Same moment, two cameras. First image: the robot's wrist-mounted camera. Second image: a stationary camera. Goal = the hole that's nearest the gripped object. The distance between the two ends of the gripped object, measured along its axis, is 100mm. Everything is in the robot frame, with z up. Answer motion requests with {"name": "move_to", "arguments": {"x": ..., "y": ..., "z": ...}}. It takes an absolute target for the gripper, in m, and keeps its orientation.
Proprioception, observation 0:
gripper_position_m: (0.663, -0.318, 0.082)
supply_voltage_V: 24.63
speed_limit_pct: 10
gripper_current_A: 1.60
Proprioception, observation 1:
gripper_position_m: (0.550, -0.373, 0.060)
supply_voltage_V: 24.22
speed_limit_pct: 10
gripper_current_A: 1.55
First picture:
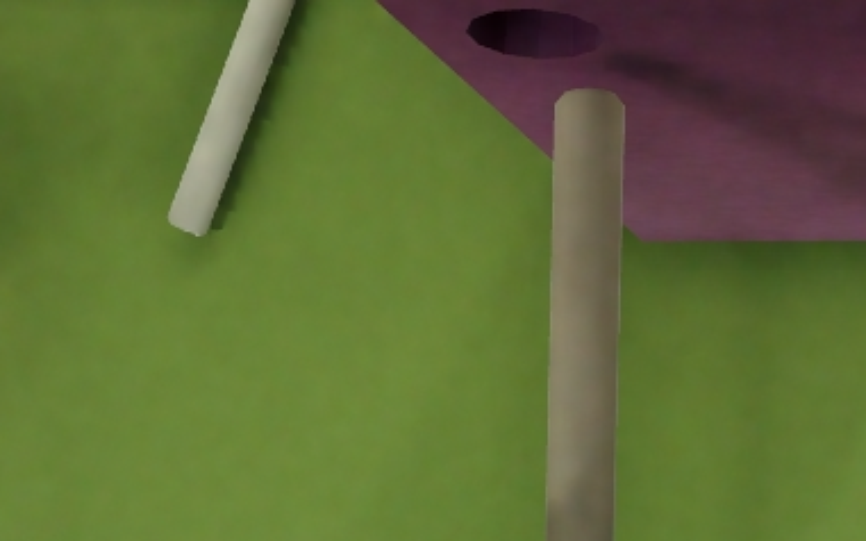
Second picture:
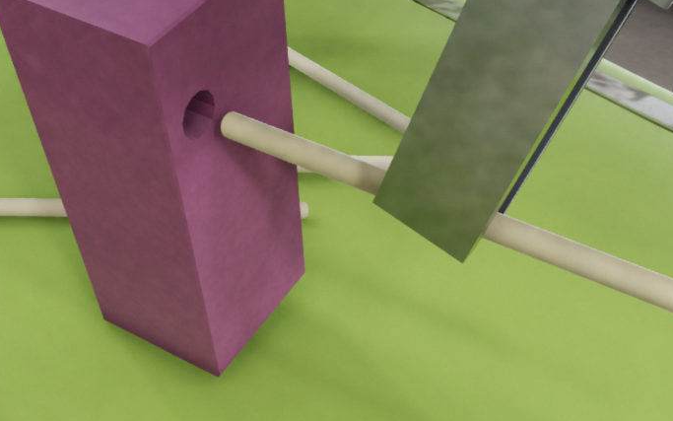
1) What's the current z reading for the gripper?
0.060 m

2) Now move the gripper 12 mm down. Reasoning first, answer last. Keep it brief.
Now at (0.550, -0.373, 0.060)
Move by (0.000, 0.000, -0.012)
x: 0.550 + 0.000 = 0.550
y: -0.373 + 0.000 = -0.373
z: 0.060 - 0.012 = 0.048
Answer: {"name": "move_to", "arguments": {"x": 0.550, "y": -0.373, "z": 0.048}}

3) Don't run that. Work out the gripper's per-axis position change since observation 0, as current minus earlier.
(-0.113, -0.055, -0.022)
